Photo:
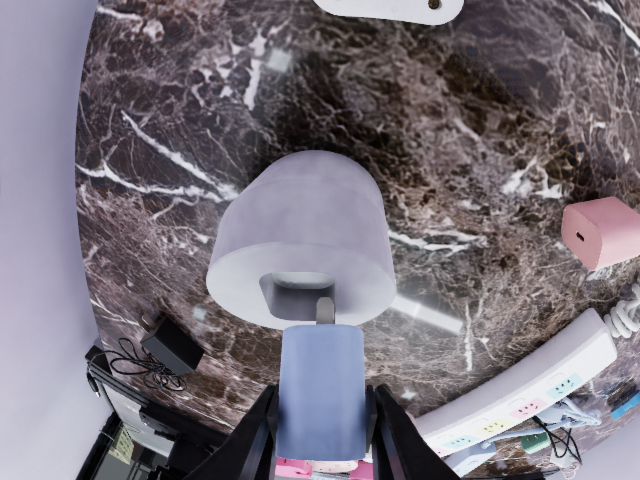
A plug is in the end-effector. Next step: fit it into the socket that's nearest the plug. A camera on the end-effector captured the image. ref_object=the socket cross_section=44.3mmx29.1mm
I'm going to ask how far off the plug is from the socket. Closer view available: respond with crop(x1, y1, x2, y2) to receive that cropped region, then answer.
crop(160, 170, 470, 480)
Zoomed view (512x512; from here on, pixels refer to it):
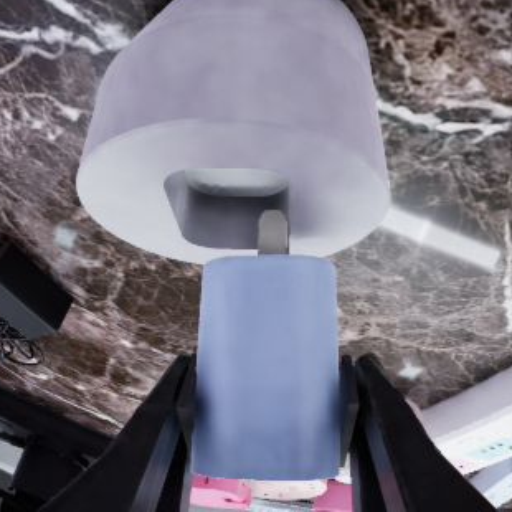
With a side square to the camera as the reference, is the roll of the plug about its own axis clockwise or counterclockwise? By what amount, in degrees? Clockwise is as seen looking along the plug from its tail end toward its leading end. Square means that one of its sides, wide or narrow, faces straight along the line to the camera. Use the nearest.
Counterclockwise, 5°
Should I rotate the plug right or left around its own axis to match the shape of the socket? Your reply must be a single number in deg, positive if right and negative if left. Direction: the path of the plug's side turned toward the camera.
5
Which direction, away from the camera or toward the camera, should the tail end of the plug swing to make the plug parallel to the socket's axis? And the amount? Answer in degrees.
Toward, 1°
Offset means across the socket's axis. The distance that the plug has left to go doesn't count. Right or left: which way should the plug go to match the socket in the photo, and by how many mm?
Left, 10.5 mm
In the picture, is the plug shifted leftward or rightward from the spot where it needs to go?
It's shifted rightward.
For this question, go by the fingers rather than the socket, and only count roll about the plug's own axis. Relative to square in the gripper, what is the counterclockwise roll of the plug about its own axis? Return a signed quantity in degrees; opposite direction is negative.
5
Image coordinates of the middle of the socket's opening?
(232, 215)
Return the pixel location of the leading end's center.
(275, 222)
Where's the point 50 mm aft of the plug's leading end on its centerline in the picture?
(271, 433)
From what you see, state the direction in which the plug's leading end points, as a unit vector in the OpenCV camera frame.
[0.02, -0.80, 0.59]
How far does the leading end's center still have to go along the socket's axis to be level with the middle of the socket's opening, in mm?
1.5 mm
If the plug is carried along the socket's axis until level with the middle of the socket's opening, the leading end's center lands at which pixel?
(275, 216)
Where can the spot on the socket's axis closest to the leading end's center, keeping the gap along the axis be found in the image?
(231, 221)
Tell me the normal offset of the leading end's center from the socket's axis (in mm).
10.5 mm
